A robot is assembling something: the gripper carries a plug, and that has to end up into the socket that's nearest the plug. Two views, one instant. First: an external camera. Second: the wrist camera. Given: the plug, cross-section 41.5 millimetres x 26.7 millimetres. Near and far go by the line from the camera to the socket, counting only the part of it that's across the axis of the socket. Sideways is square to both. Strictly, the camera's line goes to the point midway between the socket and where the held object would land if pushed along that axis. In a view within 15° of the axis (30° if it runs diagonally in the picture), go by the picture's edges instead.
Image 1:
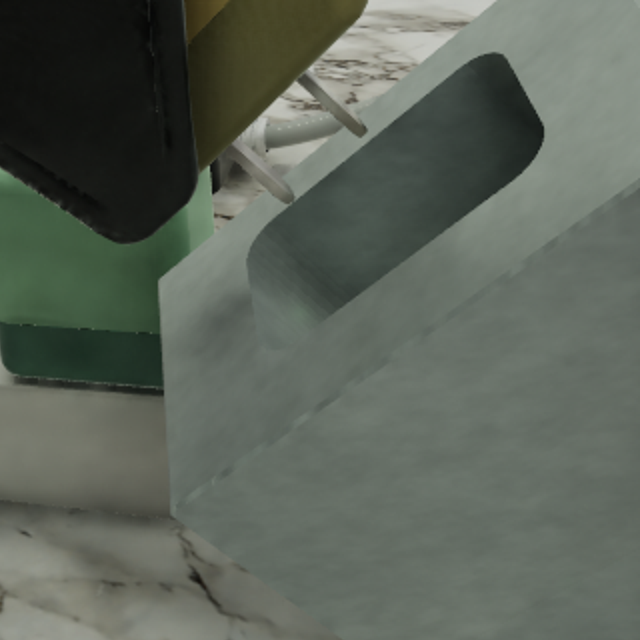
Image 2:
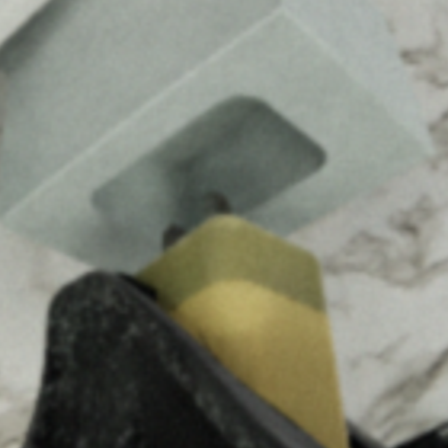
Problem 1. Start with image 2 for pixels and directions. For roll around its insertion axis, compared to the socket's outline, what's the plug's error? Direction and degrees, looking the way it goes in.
Counterclockwise 7.1°
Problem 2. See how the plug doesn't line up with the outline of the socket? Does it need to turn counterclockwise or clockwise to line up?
clockwise
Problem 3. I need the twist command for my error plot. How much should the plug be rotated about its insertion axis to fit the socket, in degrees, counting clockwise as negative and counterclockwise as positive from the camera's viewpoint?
-7.1°
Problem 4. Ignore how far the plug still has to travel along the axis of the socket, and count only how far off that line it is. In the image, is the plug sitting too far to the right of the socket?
No
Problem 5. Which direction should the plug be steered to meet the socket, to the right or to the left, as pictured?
It should be steered to the right.
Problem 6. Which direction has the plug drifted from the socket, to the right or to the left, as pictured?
It has drifted to the left.
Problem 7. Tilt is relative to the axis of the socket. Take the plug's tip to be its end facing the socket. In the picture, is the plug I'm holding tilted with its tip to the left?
No
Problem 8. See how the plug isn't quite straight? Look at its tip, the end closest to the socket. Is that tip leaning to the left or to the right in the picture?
Right
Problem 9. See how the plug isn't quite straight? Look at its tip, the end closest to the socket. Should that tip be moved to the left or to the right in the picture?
Left
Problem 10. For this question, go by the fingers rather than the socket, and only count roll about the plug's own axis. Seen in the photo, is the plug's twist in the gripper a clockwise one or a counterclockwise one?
It's a counterclockwise twist.
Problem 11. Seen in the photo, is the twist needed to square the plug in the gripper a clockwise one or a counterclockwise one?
It's a clockwise twist.
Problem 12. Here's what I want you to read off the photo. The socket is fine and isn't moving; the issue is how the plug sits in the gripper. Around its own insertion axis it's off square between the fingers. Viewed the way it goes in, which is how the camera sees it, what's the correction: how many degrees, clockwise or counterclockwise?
7.6 degrees clockwise
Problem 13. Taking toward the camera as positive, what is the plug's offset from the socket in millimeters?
0.7 mm
